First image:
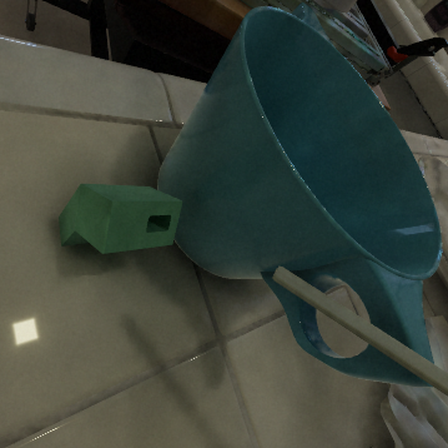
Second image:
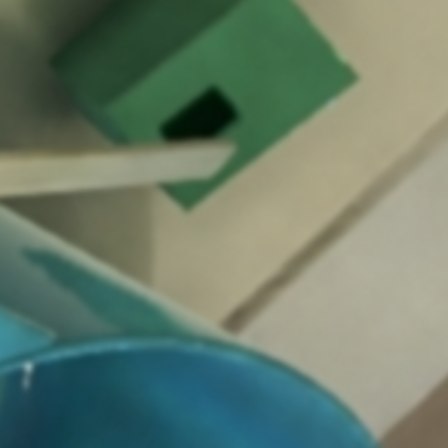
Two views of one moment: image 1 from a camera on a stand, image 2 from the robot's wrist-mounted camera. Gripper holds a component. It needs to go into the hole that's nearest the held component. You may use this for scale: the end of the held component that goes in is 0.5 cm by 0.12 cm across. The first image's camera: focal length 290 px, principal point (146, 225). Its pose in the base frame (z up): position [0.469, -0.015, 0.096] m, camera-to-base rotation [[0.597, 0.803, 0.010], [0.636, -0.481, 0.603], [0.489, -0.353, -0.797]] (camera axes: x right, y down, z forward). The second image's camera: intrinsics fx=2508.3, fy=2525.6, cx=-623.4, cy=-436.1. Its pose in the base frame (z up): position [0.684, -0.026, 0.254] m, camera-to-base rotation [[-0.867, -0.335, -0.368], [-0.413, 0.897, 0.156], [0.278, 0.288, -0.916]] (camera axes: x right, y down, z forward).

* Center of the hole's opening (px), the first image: (159, 223)
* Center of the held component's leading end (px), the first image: (275, 271)
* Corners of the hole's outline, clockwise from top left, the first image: (149, 215), (171, 214), (168, 230), (145, 232)
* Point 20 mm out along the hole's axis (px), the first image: (212, 253)
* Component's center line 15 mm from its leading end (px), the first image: (349, 320)
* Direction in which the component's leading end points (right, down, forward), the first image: [-0.77, -0.55, 0.32]
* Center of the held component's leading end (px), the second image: (221, 157)
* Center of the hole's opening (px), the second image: (200, 123)
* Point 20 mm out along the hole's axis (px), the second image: (209, 126)
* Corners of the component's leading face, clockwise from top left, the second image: (231, 136), (240, 145), (210, 179), (202, 170)
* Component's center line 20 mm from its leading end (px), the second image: (133, 162)
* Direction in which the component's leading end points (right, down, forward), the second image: [0.67, 0.15, 0.73]
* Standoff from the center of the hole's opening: 35 mm
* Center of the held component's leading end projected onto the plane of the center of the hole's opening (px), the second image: (204, 149)
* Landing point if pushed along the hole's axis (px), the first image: (164, 215)
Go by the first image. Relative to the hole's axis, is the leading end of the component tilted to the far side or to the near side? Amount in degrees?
Near side, 26 degrees
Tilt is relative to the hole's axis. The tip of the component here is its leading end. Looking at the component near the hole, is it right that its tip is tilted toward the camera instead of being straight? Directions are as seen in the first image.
Yes
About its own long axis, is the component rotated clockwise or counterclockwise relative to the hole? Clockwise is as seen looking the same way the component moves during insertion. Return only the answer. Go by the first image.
Counterclockwise
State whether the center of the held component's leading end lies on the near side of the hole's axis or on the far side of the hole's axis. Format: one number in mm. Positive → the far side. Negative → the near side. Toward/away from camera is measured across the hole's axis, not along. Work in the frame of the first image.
0
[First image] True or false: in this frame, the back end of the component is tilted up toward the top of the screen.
False
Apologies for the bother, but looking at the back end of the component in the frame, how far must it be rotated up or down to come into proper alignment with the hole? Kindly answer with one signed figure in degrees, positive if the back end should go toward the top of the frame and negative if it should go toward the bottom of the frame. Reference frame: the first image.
+7°
